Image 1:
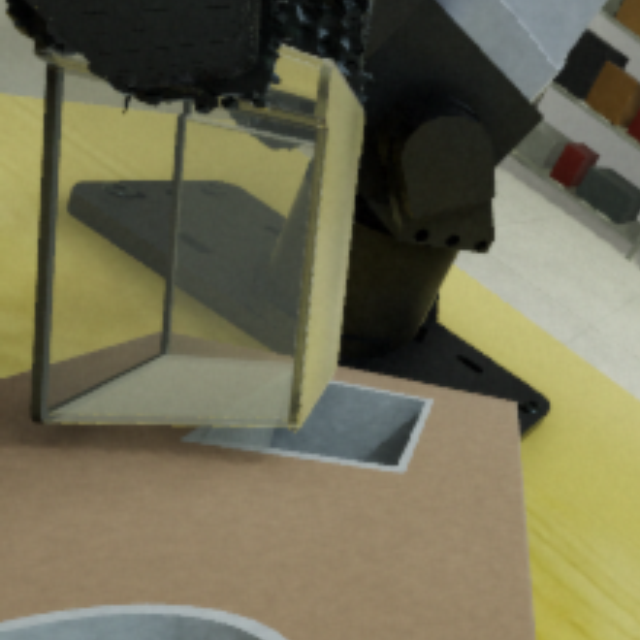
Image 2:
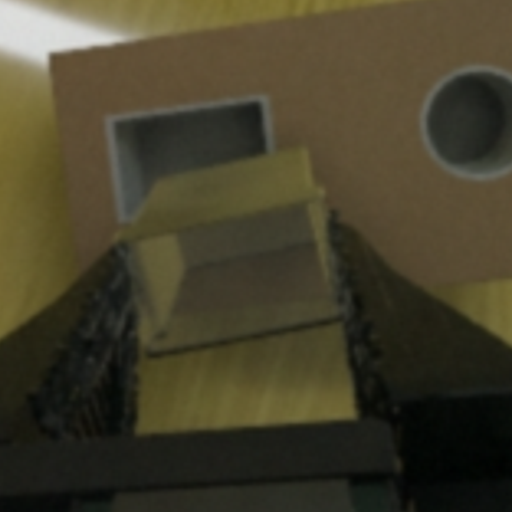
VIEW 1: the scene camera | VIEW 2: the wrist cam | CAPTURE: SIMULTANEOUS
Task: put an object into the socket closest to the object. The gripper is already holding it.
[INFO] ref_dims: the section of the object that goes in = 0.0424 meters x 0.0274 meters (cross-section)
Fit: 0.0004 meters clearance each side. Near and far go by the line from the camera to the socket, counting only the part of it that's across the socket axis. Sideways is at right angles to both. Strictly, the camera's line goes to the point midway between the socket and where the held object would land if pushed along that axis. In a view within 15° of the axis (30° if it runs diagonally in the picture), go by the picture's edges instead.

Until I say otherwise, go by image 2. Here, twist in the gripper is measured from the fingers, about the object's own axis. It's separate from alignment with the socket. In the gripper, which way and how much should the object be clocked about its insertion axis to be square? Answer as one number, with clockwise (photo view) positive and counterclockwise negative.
6.7°
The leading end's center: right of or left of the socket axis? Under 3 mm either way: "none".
right
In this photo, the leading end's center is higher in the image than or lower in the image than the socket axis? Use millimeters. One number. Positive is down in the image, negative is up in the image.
13.1
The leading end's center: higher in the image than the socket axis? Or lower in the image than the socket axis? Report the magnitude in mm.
lower, 13.1 mm
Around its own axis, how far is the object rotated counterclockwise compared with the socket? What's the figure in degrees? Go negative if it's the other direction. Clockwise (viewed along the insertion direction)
5.7
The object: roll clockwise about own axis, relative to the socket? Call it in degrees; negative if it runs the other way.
-5.7
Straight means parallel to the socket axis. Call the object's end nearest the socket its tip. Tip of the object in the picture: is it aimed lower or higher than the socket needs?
higher
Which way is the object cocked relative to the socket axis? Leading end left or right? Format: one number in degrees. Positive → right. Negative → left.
-0.8
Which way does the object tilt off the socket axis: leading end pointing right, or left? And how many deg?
left, 0.8°
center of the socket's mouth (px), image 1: [336, 415]
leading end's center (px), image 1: [221, 395]
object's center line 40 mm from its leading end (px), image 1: [241, 159]
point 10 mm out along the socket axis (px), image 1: [350, 369]
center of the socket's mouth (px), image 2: [192, 159]
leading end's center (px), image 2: [243, 208]
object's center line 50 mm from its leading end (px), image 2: [233, 270]
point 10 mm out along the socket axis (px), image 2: [188, 162]
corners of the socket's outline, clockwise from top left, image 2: [112, 121], [260, 100], [274, 199], [125, 217]
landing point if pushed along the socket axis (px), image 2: [244, 206]
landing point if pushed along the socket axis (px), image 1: [214, 420]
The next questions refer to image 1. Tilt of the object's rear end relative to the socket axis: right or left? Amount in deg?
left, 7.9°
